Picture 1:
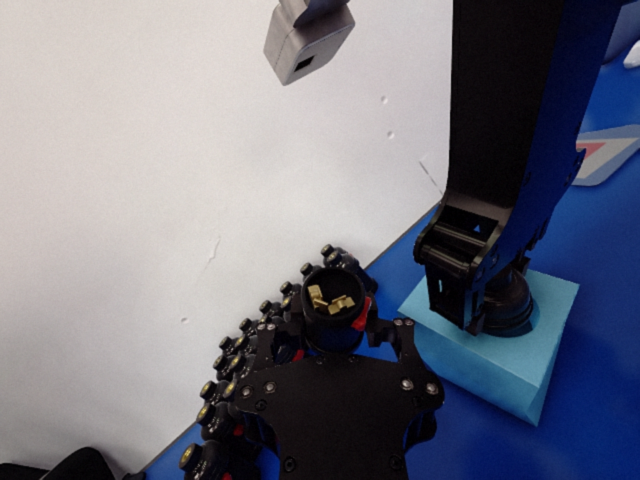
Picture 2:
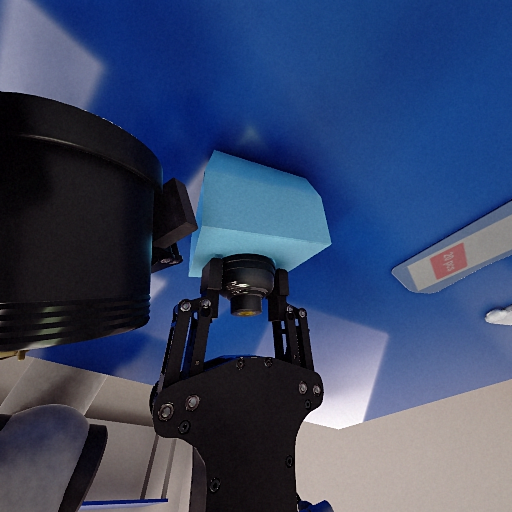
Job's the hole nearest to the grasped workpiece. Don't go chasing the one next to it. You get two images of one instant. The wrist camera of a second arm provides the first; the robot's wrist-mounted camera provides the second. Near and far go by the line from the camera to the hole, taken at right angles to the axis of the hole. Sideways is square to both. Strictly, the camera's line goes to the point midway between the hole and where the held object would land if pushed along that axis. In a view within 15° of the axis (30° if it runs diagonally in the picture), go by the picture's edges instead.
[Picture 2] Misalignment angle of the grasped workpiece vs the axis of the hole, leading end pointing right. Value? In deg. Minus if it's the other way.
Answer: 0
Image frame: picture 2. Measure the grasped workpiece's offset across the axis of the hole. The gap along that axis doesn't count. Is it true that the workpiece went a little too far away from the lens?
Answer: No
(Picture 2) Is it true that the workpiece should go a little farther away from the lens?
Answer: Yes
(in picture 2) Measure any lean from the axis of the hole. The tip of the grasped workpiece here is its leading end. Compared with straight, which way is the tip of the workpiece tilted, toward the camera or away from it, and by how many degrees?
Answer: Away from the camera, 5°
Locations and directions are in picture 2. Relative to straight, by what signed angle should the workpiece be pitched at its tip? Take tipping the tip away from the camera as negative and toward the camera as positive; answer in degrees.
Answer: +5°
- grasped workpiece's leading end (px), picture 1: (488, 301)
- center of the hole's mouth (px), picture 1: (494, 304)
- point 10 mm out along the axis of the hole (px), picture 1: (496, 294)
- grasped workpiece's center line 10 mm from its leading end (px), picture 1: (489, 291)
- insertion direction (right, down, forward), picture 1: [0.27, 0.75, 0.60]
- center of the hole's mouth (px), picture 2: (244, 266)
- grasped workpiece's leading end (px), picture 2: (244, 267)
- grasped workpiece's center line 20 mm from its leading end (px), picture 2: (245, 295)
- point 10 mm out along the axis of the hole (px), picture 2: (245, 280)
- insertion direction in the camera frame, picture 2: [-0.06, -0.92, 0.39]
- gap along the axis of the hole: 1.7 mm
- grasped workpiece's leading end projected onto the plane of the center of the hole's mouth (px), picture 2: (244, 264)
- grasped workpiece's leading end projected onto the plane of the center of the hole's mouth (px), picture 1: (488, 303)
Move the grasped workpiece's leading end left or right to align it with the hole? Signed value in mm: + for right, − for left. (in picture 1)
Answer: 2.8
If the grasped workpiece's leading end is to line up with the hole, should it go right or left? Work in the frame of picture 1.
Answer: right
